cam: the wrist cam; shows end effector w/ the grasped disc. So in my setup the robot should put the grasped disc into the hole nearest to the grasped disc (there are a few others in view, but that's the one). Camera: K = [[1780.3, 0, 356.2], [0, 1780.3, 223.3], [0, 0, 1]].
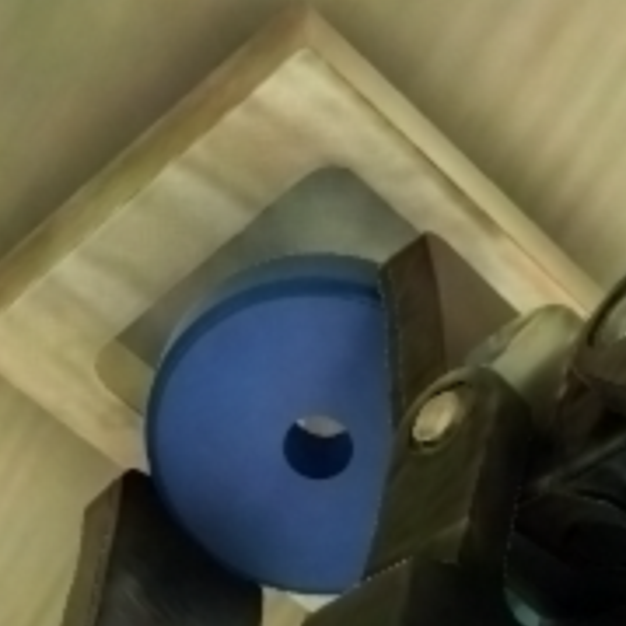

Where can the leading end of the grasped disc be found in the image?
(324, 405)
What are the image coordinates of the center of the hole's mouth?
(320, 363)
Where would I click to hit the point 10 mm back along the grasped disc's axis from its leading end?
(317, 446)
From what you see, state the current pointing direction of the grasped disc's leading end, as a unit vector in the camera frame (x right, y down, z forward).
[0.06, -0.34, 0.94]
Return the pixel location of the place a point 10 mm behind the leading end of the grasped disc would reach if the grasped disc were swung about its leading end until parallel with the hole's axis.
(331, 459)
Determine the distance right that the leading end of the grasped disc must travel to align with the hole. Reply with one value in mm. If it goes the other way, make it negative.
0
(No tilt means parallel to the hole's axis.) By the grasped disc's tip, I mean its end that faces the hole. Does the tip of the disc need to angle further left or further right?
Further left
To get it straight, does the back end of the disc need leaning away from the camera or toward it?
Away from the camera
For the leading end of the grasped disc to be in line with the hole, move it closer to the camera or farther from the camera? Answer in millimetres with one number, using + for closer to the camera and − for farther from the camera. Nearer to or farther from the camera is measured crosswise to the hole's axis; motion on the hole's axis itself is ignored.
-2
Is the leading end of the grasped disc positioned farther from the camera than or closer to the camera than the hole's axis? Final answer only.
Closer
